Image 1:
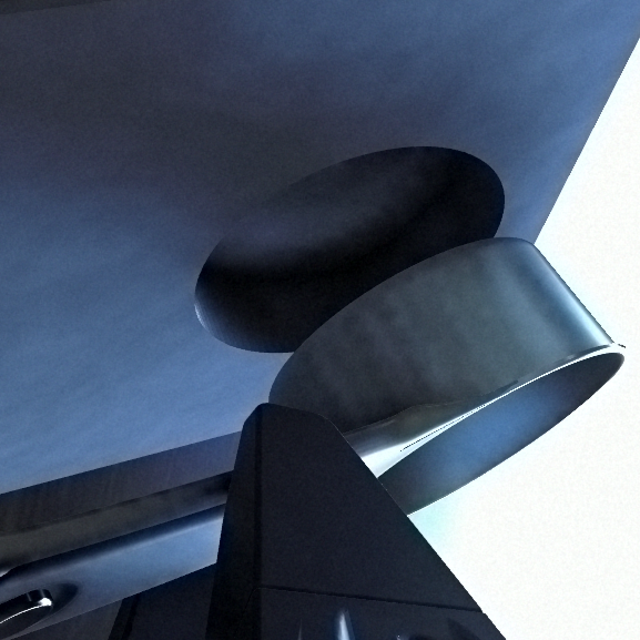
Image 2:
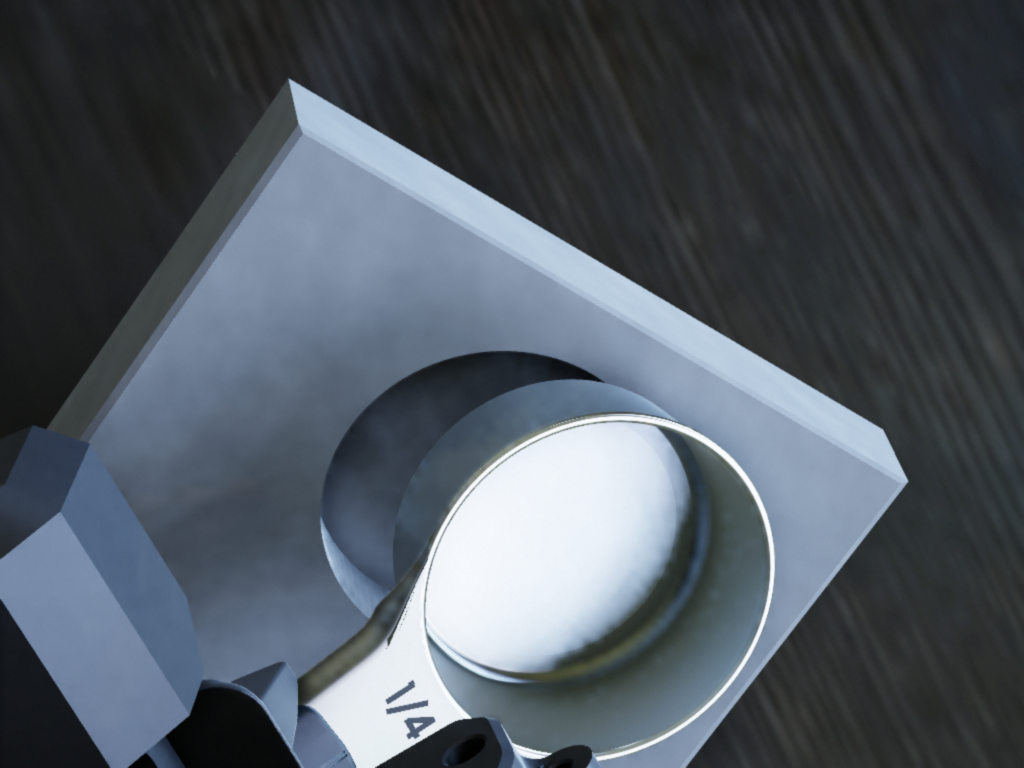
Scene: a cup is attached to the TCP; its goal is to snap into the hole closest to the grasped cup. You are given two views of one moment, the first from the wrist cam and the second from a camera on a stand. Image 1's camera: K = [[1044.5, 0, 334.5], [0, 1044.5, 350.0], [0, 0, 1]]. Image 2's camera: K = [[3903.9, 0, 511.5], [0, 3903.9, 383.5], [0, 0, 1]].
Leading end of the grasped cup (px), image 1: (400, 328)
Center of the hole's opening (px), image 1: (353, 261)
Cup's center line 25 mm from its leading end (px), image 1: (474, 448)
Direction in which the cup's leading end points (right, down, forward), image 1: [-0.48, -0.82, 0.31]
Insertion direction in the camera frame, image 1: [-0.34, -0.83, 0.44]
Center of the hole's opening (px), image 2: (492, 507)
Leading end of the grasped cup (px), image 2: (549, 532)
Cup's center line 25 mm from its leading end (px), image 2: (597, 590)
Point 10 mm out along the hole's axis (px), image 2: (500, 535)
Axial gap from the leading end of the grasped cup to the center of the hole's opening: 12.1 mm
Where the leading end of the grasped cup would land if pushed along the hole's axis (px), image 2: (539, 498)
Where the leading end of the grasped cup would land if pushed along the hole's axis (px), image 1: (375, 273)
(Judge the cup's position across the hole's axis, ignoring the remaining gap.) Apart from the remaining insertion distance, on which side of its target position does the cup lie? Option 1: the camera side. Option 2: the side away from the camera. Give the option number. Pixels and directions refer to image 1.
2
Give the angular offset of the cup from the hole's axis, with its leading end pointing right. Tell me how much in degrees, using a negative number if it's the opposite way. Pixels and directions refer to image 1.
-7
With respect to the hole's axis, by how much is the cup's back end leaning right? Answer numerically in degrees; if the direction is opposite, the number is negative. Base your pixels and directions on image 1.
7
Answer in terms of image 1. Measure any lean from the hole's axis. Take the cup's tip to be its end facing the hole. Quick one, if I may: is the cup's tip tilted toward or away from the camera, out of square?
Toward
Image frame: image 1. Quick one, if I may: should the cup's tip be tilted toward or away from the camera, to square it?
Away
